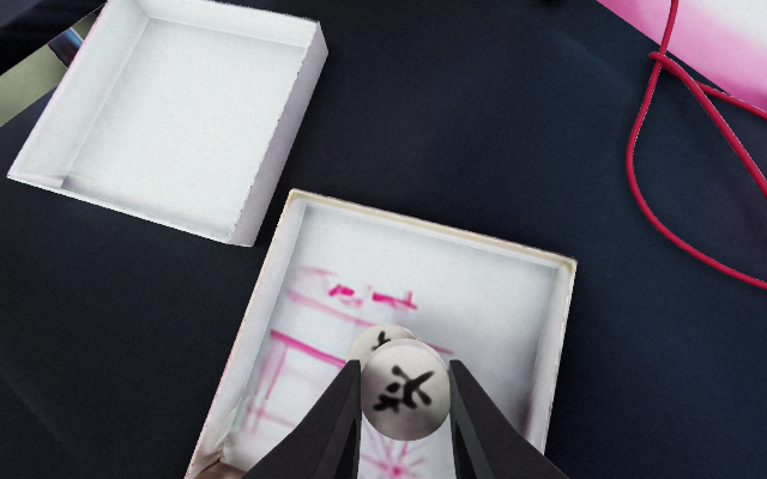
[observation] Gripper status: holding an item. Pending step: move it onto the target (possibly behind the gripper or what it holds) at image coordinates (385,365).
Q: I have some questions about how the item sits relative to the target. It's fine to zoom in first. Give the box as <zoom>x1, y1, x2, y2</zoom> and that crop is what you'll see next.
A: <zoom>280, 240, 500, 460</zoom>
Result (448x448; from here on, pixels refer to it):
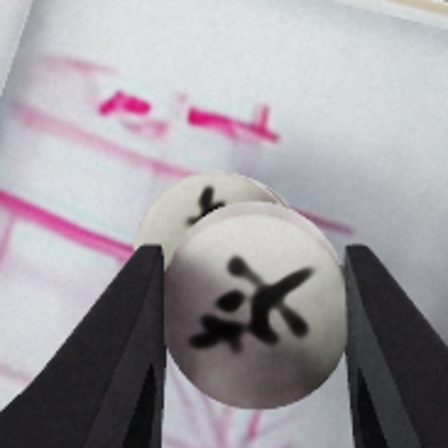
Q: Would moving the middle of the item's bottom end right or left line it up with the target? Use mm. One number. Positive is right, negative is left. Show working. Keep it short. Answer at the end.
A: Leading end at [255, 289], target at [213, 256]
Gap along the axis ≈ 5.7 mm
Pushed straight on, it lands at [256, 284]
Its miss has a component of 42.6 px right
Scale that way ≈ 6.34 px/mm
Offset = 42.6 / 6.34 = 6.7 mm
Answer: -6.7
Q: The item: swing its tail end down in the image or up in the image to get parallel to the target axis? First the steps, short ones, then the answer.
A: Leading end at [255, 289]
10 mm back along its center line: [254, 311]
If it were straight, that would be at [252, 297]
The difference has a component of 13.9 px down in the image
At about 7.82 px/mm, that's 13.9 / 7.82 = 1.8 mm
Its tail end leans asin(1.8 / 10) = 10° that way, so its leading end points up in the image
Answer: up
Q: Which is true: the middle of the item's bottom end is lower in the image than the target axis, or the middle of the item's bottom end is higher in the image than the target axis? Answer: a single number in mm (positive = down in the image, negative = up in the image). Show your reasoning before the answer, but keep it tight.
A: Leading end at [255, 289], target at [213, 256]
Gap along the axis ≈ 5.7 mm
Pushed straight on, it lands at [256, 284]
Its miss has a component of 28.5 px down in the image
Scale that way ≈ 6.68 px/mm
Offset = 28.5 / 6.68 = 4.3 mm
Answer: 4.3
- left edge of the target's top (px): [131, 255]
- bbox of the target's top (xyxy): [132, 171, 296, 344]
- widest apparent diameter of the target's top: 174 px
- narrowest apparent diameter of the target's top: 164 px
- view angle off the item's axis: 17°
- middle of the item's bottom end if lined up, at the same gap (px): [210, 258]
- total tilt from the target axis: 10°
